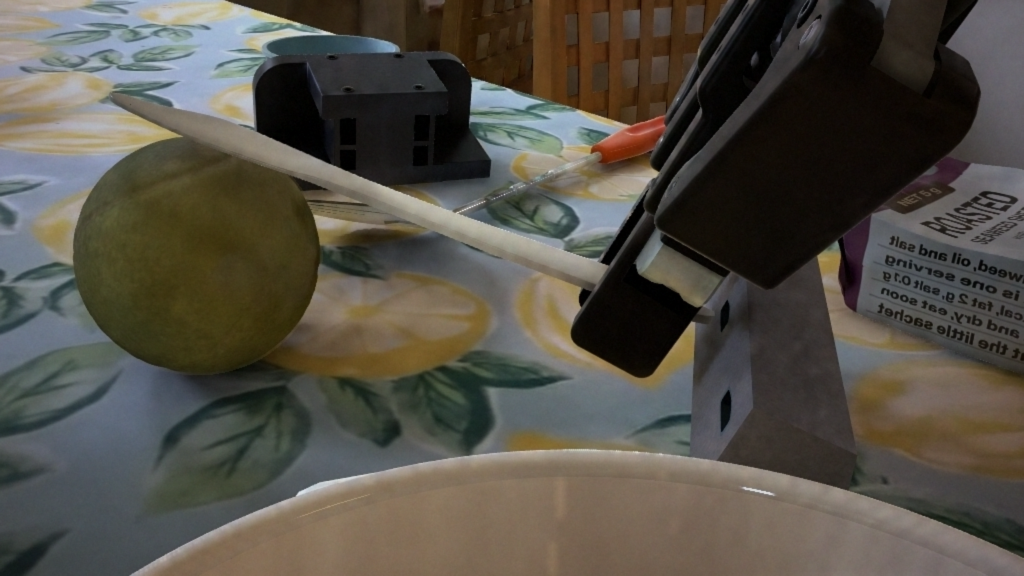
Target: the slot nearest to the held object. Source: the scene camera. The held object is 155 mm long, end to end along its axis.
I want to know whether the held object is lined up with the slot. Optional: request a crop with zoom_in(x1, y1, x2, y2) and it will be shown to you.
zoom_in(670, 280, 770, 380)
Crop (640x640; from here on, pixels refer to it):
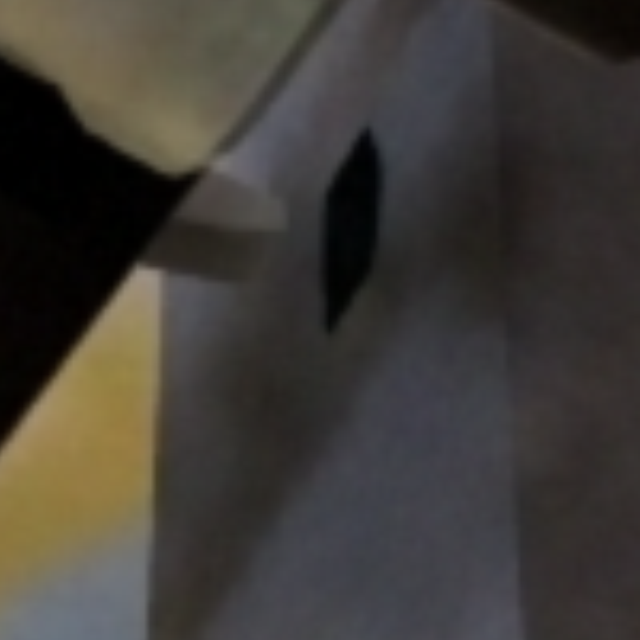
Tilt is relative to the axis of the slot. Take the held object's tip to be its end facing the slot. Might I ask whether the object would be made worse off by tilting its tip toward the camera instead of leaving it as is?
Yes
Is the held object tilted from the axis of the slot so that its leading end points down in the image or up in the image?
up
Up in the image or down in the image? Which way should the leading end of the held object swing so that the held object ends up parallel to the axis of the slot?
down
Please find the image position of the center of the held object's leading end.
(273, 246)
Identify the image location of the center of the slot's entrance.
(351, 222)
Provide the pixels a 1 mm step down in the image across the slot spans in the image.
27.1
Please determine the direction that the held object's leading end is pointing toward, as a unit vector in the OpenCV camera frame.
[0.94, 0.35, -0.03]
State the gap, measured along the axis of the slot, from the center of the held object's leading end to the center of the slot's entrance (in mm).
2
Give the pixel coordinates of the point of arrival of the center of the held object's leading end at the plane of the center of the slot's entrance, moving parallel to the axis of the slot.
(319, 267)
